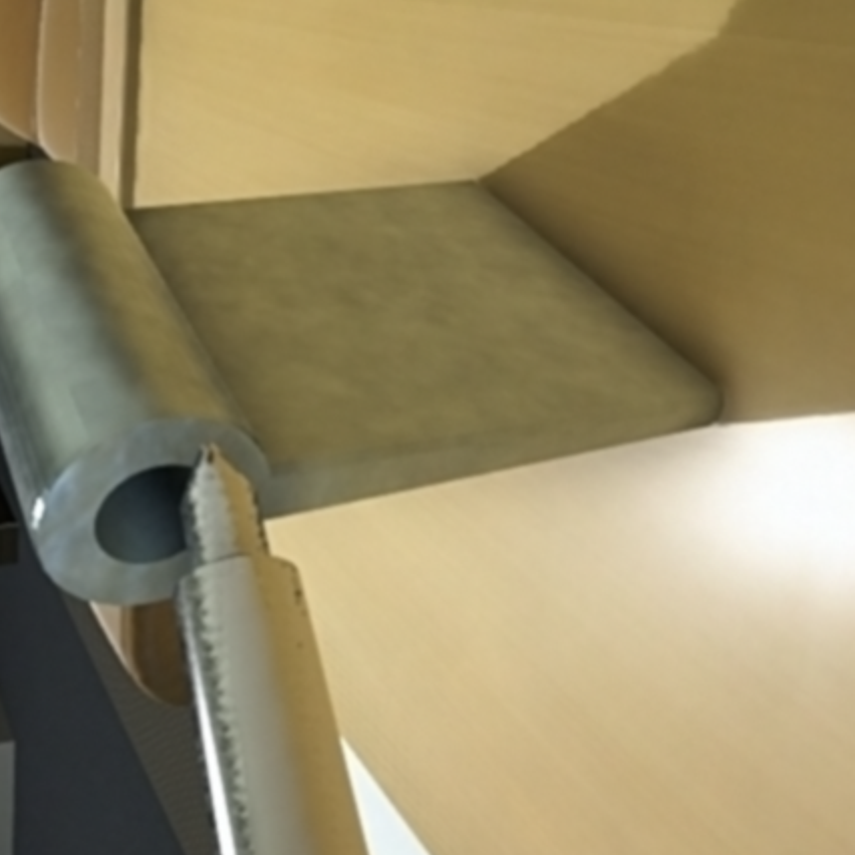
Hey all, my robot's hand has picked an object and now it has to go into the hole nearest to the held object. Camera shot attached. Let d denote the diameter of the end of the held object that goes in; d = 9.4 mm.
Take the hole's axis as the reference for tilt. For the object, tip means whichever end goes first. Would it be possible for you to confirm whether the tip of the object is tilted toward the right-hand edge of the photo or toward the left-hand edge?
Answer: It is tilted toward the right-hand edge.

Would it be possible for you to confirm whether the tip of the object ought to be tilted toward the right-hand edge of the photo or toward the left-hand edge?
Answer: It ought to be tilted toward the left-hand edge.

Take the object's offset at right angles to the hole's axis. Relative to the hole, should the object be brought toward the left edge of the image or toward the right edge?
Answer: It should be brought toward the left edge.

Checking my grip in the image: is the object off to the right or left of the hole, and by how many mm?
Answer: Right, 6.1 mm

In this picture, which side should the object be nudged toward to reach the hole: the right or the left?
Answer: It should be nudged toward the left.

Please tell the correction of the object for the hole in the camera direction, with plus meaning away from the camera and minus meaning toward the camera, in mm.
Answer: +7.3 mm

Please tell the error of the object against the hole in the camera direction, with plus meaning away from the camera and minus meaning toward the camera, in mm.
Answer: -7.3 mm

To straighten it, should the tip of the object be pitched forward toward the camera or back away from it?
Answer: The tip should be pitched back away from the camera.
